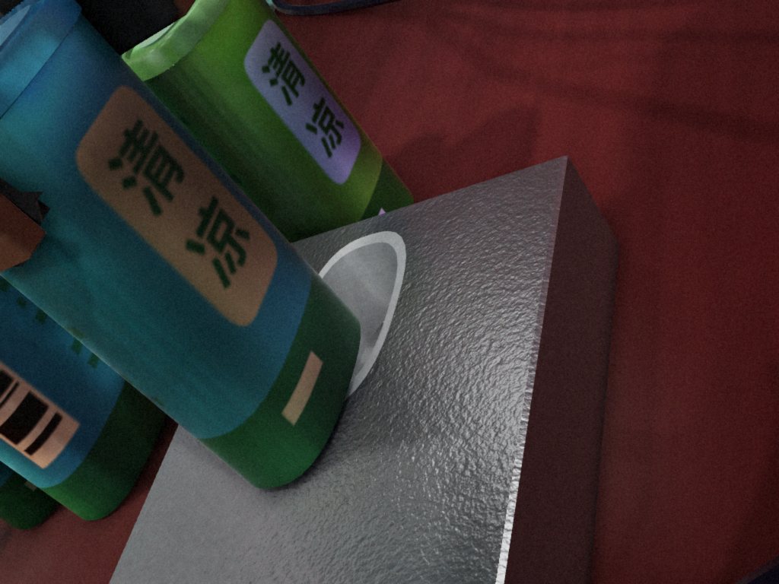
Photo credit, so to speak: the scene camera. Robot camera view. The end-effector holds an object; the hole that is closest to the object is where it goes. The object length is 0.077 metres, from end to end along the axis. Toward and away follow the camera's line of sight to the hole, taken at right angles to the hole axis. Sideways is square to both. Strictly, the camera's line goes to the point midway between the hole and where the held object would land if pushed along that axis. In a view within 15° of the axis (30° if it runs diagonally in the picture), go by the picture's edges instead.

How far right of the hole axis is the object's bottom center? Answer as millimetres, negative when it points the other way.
-14.9
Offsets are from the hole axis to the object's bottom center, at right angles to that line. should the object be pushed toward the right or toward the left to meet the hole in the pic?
toward the right
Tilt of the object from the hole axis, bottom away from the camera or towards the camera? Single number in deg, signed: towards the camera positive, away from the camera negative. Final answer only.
+1
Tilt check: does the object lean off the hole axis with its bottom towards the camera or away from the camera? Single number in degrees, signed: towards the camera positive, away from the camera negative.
+1
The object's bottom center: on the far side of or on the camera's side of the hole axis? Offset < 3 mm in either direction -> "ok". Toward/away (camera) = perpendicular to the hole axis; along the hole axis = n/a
camera's side
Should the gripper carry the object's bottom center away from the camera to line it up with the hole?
yes
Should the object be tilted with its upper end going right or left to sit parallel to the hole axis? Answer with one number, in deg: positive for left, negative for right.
-1
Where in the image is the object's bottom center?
(304, 394)
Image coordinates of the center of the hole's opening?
(342, 317)
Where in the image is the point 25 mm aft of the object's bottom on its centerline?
(214, 307)
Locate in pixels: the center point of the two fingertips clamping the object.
(62, 137)
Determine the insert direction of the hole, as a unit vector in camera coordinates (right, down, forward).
[0.53, 0.64, 0.56]
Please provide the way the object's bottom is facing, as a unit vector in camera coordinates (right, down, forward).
[0.55, 0.64, 0.54]
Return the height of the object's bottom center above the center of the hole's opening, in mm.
1.7 mm
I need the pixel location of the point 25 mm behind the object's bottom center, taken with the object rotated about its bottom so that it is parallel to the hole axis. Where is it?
(217, 307)
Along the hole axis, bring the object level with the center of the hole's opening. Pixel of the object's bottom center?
(309, 399)
